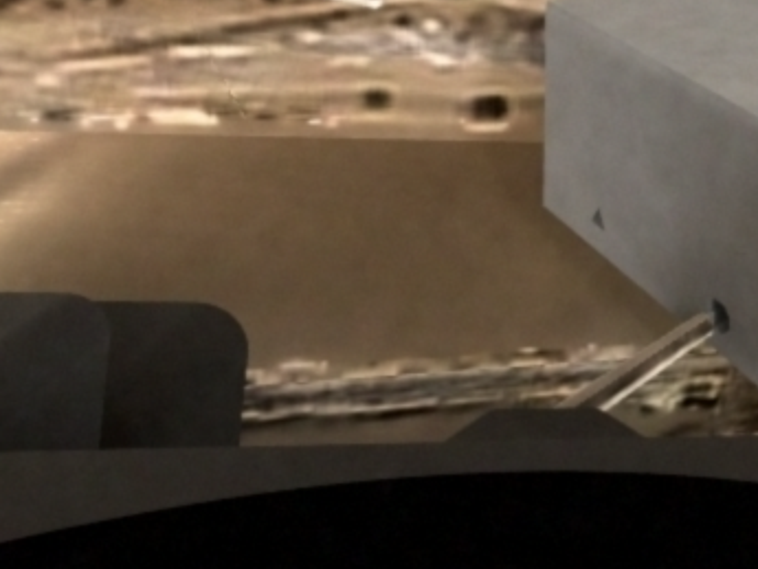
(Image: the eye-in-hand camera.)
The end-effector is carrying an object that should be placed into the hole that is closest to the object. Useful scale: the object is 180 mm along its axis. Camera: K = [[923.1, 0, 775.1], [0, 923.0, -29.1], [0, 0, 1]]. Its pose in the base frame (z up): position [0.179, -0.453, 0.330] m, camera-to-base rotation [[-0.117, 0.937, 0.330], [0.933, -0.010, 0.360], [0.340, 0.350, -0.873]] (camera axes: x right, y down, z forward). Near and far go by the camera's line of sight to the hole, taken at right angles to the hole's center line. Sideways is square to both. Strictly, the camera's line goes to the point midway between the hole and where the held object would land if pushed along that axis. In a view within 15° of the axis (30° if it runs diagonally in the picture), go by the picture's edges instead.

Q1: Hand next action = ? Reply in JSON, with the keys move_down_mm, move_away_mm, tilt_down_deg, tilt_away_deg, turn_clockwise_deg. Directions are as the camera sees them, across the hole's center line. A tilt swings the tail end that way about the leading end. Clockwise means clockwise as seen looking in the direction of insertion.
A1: {"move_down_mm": 0.0, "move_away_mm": -0.5, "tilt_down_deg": -5, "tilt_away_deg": 7, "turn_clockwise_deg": 0}
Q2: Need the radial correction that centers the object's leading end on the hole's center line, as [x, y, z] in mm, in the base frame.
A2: [-0.3, 0.1, 0.3]
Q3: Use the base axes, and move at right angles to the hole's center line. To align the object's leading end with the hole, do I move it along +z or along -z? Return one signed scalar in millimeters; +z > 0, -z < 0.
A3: +0.3
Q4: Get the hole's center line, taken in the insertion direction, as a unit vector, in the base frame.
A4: [0.00, 0.92, -0.40]
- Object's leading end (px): (708, 321)
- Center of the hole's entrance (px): (718, 316)
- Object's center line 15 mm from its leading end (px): (634, 371)
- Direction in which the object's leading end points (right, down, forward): [0.61, -0.16, 0.78]
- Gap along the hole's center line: 1.6 mm
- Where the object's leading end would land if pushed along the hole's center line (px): (716, 317)
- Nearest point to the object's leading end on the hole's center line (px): (710, 320)
